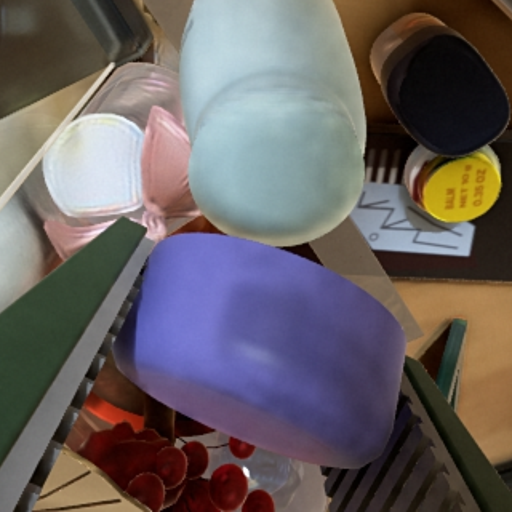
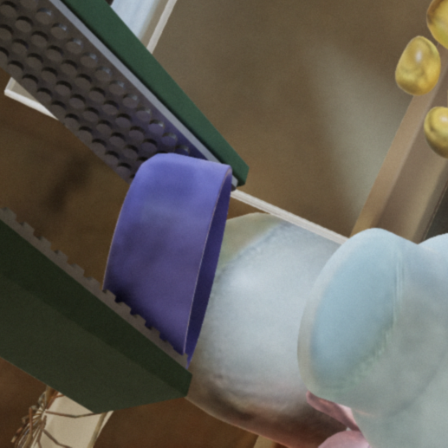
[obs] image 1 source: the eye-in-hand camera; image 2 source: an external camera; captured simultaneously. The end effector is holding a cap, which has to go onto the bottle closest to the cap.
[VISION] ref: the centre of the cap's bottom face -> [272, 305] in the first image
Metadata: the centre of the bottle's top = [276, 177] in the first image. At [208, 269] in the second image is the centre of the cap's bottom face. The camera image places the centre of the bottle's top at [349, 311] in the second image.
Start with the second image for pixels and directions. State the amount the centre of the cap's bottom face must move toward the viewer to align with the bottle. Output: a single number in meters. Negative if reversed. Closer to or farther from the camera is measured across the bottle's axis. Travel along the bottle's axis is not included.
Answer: 0.0025
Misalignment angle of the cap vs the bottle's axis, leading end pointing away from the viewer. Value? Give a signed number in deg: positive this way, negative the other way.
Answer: -29
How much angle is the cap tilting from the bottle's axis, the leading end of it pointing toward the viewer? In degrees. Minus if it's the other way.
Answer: 29
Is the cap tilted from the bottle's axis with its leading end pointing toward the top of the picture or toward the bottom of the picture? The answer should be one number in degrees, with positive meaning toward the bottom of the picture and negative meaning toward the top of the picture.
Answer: -10
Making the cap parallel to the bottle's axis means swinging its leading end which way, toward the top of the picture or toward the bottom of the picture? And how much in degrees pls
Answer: Down, 10°
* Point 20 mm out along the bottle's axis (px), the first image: [277, 237]
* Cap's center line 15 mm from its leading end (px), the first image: [238, 404]
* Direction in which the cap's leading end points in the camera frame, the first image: [0.33, -0.73, 0.60]
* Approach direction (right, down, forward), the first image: [-0.01, -0.45, 0.89]
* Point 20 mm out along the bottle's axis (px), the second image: [271, 280]
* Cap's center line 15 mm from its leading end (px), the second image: [133, 253]
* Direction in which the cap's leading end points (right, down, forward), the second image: [0.97, 0.21, 0.08]
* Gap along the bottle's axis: 0.0326 m
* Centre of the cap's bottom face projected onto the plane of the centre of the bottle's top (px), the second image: [339, 320]
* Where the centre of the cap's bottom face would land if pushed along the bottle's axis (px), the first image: [271, 190]
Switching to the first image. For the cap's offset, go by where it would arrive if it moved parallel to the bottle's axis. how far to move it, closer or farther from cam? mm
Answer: closer, 3.4 mm
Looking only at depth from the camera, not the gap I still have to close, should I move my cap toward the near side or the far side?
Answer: Toward the near side.
